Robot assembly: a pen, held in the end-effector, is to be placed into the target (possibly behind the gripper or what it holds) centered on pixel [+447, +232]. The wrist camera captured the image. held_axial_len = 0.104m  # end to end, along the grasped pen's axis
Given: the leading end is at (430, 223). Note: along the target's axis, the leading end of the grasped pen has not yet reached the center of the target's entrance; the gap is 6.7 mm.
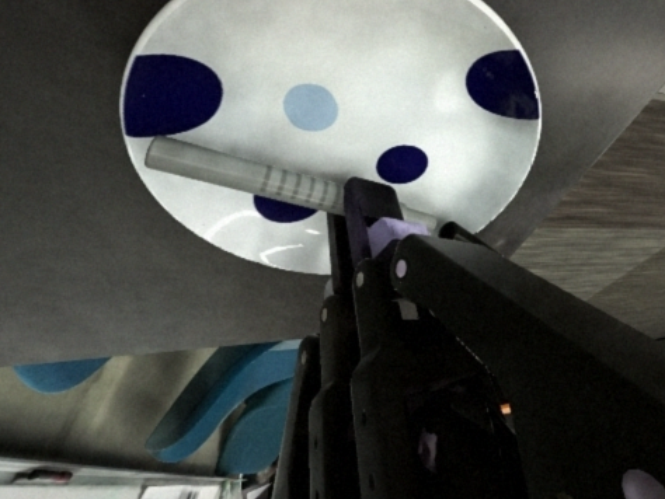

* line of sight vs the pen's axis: 52 degrees

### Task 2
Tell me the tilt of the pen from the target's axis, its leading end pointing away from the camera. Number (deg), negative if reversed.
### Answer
5
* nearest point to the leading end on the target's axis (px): (437, 225)

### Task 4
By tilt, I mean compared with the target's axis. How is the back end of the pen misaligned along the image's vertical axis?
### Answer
Tilted down

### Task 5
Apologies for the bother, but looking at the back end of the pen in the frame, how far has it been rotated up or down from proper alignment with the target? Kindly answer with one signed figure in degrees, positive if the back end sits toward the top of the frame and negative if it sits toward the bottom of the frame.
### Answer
-15°

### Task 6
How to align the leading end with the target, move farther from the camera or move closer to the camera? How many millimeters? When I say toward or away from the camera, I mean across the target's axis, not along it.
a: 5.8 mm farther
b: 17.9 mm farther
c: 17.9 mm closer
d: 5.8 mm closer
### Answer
d
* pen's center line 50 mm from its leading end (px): (331, 197)
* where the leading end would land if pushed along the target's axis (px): (439, 229)
